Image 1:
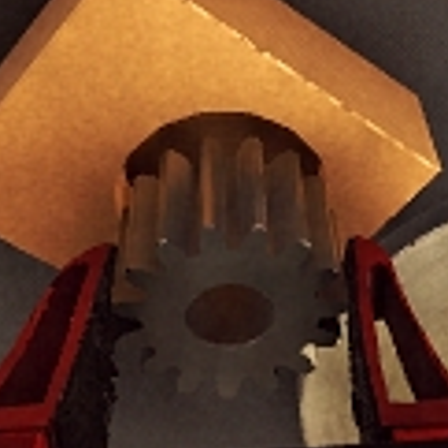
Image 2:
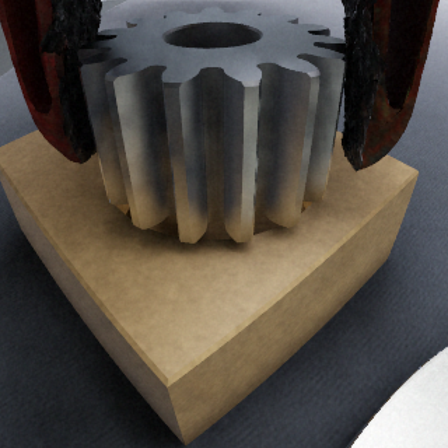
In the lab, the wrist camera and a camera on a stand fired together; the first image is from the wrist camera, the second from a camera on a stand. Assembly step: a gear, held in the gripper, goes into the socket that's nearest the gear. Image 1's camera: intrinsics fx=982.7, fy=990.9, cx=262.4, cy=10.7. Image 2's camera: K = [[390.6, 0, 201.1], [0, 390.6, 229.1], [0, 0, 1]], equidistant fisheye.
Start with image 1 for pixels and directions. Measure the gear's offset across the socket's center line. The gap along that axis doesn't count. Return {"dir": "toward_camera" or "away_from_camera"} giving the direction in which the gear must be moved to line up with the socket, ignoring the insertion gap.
{"dir": "toward_camera"}

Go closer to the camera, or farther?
Closer.

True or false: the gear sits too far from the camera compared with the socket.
True

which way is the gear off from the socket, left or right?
right

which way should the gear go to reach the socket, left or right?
left
